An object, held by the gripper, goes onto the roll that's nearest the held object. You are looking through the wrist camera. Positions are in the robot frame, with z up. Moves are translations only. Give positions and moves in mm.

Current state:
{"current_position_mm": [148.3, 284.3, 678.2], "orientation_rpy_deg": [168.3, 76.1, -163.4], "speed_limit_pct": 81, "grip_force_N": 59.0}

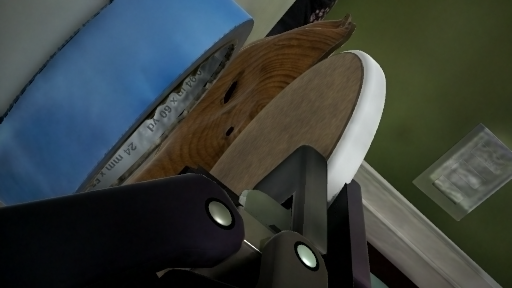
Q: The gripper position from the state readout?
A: [148.3, 284.3, 678.2]
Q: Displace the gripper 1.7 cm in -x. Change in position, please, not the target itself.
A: [-17.0, 0.0, 0.0]
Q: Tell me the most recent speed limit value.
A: 81%
